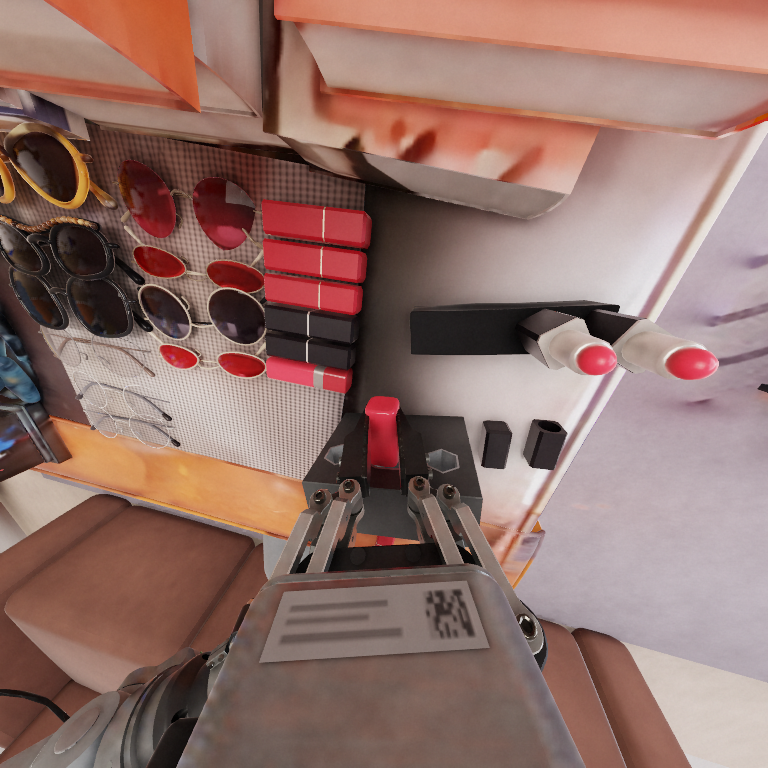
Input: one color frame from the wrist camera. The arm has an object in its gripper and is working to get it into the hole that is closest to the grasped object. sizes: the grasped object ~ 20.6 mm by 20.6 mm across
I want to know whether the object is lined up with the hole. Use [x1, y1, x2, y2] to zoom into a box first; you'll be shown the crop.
[320, 390, 440, 510]
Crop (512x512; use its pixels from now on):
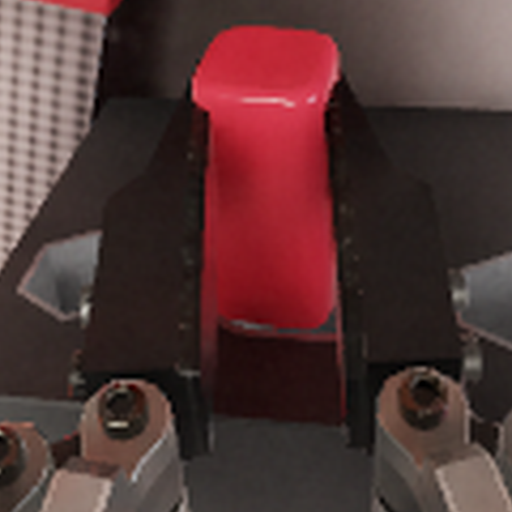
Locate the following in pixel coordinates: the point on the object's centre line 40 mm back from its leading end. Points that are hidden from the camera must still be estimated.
[267, 89]
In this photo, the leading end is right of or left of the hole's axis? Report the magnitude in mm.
left, 2.9 mm
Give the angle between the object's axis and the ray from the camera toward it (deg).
46 deg
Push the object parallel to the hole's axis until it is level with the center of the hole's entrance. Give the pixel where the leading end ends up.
[279, 286]
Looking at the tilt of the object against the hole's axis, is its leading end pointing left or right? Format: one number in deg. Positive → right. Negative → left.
-1
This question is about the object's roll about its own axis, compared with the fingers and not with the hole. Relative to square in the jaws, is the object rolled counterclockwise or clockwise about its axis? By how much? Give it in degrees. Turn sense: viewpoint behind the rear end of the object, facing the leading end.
clockwise, 15 deg
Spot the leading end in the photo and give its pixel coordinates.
[279, 281]
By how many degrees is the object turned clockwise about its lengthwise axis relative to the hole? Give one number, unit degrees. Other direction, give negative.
4
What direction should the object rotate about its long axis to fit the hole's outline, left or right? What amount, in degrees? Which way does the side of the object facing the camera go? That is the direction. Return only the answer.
right, 4 deg
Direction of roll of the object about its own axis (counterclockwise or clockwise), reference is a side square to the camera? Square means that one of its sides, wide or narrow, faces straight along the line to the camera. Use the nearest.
clockwise
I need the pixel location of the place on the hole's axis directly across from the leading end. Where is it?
[295, 279]
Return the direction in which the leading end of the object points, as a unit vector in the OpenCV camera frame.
[0.05, 0.89, 0.46]
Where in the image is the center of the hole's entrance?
[296, 285]
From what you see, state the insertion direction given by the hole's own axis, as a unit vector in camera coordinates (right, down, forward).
[0.07, 0.92, 0.39]
